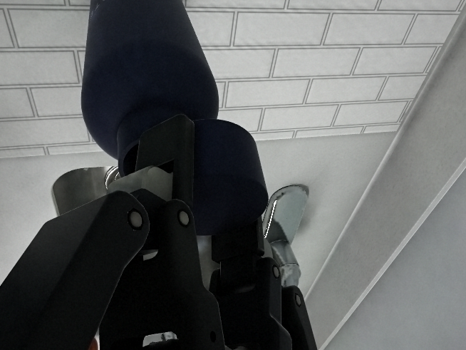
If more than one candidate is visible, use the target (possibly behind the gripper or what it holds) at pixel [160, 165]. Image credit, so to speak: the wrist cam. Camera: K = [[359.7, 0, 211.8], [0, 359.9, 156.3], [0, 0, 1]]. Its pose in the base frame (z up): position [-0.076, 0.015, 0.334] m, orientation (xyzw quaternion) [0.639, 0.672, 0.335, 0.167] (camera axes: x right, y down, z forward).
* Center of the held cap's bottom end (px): (205, 155)
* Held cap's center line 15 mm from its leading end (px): (209, 184)
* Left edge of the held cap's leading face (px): (154, 161)
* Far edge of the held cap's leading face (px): (210, 184)
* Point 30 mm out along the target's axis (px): (168, 218)
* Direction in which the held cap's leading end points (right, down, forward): [-0.10, -0.76, 0.64]
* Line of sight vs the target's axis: 43°
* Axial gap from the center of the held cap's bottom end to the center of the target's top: 8 mm
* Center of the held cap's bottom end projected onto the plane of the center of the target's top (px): (202, 142)
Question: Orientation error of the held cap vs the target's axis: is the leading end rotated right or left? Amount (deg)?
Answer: 7° right
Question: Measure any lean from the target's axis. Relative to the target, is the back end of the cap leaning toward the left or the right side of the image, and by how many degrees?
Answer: Toward the left side, 7 degrees
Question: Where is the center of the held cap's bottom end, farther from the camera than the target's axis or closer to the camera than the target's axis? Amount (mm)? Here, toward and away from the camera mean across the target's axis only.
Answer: 8 mm closer
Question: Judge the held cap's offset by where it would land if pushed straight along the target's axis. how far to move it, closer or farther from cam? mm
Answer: farther, 8 mm
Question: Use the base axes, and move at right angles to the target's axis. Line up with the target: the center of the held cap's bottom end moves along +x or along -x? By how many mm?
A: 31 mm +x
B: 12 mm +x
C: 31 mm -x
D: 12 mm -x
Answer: B
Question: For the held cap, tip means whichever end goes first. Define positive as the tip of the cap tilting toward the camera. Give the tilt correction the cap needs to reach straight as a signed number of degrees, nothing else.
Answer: -7
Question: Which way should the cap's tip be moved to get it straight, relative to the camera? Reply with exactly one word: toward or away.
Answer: away
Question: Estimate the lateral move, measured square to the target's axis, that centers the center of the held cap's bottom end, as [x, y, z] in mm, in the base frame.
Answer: [12.4, -17.4, 0.0]
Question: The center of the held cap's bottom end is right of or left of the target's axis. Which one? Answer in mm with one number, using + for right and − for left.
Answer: 20
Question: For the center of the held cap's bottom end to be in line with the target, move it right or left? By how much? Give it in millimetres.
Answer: 20 mm left
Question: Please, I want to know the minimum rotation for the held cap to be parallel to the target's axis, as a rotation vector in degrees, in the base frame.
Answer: [-5, -8, 0]
